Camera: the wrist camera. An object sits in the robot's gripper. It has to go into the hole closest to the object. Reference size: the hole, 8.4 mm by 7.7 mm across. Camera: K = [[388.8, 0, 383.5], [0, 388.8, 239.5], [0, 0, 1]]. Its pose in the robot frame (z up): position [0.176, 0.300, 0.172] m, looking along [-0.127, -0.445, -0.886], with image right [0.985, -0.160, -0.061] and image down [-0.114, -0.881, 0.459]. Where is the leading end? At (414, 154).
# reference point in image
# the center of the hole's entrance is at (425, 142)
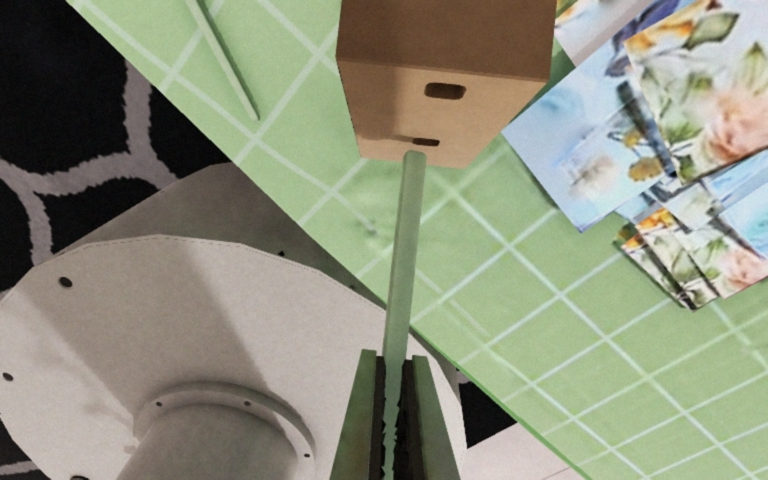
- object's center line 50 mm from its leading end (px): (397, 320)
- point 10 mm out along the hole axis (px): (422, 174)
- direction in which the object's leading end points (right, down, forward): [0.11, -0.97, 0.22]
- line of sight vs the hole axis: 74°

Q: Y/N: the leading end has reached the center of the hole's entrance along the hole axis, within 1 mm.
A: no
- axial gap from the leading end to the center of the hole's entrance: 4 mm
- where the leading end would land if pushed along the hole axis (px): (416, 139)
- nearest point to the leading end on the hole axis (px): (424, 156)

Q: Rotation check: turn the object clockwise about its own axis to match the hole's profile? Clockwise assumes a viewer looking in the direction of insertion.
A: no

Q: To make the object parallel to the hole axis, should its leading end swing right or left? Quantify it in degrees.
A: 0°

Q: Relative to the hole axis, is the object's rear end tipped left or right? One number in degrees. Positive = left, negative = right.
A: 0

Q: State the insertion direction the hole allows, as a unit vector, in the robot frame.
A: [0.22, 0.84, -0.49]

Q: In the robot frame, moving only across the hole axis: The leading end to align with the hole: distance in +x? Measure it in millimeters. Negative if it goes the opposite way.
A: 3

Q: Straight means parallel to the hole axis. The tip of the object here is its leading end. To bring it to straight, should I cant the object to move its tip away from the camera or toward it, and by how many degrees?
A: Tip toward the camera, 11°

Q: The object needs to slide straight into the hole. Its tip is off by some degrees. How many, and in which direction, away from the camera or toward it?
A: 11 degrees, away from the camera.

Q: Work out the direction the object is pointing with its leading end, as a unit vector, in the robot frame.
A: [0.19, 0.74, -0.65]
